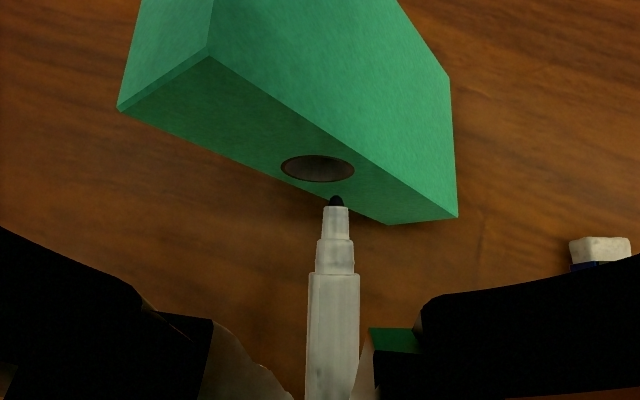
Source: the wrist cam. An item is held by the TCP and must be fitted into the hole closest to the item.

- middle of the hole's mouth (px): (317, 170)
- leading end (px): (336, 195)
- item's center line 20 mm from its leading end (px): (333, 300)
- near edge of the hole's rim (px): (317, 157)
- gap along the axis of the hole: 4 mm
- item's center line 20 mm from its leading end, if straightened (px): (332, 301)
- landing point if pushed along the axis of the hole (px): (336, 176)
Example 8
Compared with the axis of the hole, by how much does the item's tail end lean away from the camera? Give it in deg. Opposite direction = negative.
8
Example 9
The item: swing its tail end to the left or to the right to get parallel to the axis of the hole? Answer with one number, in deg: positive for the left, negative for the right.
1
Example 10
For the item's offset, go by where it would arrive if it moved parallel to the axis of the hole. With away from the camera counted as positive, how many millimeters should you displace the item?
-3 mm
